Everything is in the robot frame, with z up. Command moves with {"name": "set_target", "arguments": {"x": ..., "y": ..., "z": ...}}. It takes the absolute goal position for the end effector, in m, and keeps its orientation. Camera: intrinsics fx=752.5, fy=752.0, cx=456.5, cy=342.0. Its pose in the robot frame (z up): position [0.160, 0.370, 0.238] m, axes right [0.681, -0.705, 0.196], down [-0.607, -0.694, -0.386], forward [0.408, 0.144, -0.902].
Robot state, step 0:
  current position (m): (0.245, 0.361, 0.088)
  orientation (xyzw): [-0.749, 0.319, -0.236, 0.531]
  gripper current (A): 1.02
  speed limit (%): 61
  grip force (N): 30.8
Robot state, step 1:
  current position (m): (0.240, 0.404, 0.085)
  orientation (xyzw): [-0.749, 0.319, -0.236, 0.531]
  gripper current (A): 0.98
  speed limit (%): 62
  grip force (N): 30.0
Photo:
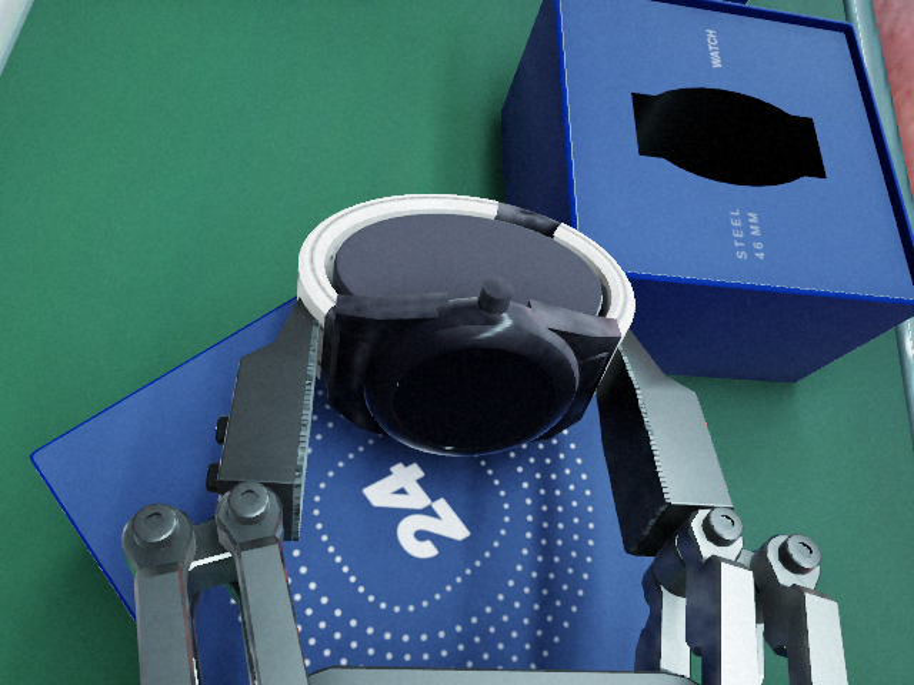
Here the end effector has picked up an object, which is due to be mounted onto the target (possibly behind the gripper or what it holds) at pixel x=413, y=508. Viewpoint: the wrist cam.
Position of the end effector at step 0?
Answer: (0.245, 0.361, 0.088)
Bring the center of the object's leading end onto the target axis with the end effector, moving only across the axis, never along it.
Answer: {"name": "set_target", "arguments": {"x": 0.228, "y": 0.401, "z": 0.085}}
